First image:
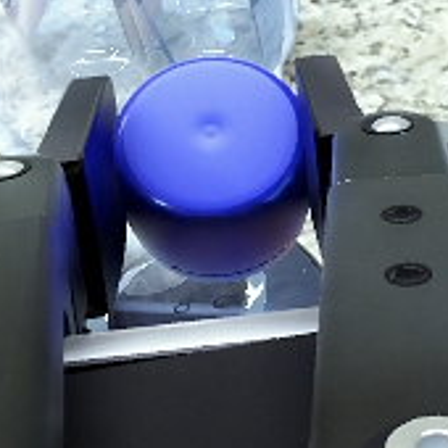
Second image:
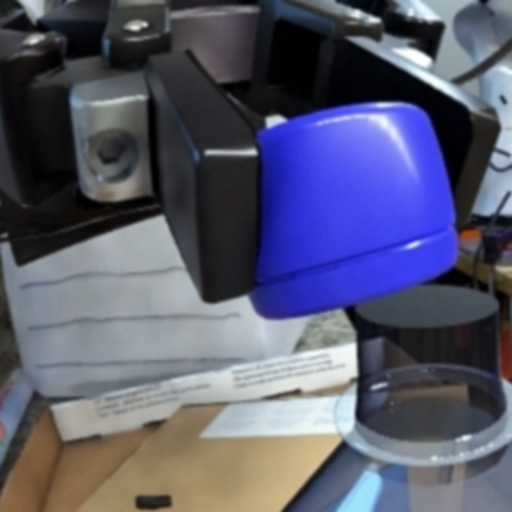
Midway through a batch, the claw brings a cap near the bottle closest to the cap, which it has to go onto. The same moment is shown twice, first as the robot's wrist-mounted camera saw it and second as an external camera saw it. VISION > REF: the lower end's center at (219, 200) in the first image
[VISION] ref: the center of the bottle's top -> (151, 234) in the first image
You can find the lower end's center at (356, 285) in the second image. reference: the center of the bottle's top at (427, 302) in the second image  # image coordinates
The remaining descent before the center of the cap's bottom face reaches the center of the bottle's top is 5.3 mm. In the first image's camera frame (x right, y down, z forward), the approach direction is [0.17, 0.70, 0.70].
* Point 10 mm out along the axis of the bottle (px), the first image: (135, 198)
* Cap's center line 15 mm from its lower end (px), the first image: (213, 155)
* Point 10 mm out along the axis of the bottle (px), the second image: (426, 239)
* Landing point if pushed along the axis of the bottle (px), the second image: (359, 321)
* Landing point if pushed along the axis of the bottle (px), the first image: (225, 220)
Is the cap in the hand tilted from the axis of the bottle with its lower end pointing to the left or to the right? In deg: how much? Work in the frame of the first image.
4° left
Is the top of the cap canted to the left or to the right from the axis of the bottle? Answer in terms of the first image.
Right
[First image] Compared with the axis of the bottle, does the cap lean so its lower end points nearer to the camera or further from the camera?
Further
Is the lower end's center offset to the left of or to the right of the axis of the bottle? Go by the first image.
Right
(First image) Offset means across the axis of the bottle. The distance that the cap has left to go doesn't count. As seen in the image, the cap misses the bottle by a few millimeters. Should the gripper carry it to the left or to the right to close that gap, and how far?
To the left, 12.5 mm
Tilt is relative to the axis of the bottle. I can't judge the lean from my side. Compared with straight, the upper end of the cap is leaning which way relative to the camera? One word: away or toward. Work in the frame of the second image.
away
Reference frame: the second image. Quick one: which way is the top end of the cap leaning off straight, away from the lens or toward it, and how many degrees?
Away from the lens, 5°
